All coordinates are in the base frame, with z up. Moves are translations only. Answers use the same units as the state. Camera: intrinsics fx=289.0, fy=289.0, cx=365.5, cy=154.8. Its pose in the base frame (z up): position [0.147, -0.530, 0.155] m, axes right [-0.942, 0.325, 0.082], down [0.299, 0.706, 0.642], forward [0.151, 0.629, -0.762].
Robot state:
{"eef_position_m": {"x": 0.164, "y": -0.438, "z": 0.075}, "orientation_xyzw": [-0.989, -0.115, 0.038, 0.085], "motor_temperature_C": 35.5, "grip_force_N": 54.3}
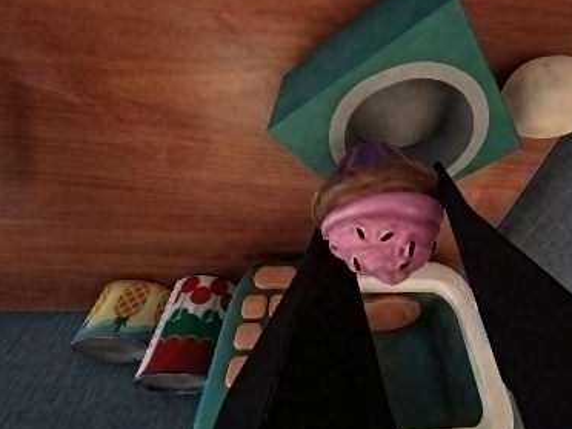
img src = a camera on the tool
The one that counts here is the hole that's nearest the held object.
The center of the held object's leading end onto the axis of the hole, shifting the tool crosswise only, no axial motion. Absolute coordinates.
{"x": 0.145, "y": -0.439, "z": 0.075}
